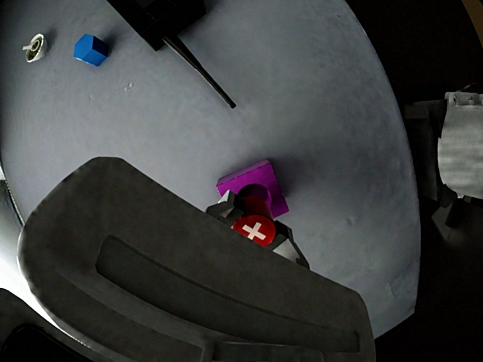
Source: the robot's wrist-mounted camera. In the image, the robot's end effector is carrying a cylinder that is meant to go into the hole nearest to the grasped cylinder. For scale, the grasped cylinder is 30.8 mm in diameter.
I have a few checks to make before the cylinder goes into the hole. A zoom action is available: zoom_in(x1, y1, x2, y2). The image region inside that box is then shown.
zoom_in(200, 160, 300, 260)
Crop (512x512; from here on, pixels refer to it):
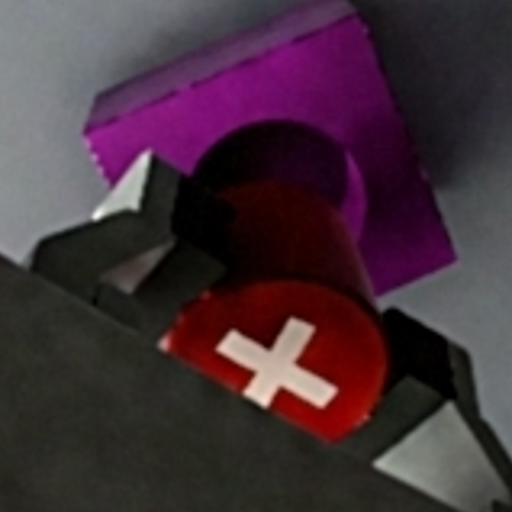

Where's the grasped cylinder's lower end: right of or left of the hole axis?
Left

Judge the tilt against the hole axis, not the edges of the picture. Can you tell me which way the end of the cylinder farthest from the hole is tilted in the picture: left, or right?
Left

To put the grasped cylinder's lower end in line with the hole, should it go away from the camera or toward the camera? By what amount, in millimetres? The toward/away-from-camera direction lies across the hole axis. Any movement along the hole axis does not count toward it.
Toward, 4.5 mm

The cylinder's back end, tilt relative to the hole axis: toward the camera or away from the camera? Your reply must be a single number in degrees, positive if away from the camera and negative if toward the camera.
7

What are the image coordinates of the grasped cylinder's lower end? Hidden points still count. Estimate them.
[262, 266]

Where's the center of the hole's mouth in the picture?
[275, 209]

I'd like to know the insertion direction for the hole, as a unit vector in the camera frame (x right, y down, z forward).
[-0.04, -0.22, 0.98]

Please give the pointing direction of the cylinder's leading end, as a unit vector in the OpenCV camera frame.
[-0.03, -0.33, 0.94]

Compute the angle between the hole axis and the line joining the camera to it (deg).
19 deg

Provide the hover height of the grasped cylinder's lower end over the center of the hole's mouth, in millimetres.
13.1 mm

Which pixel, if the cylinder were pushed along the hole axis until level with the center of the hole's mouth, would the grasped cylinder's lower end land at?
[256, 239]

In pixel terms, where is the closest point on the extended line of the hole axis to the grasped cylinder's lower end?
[282, 234]
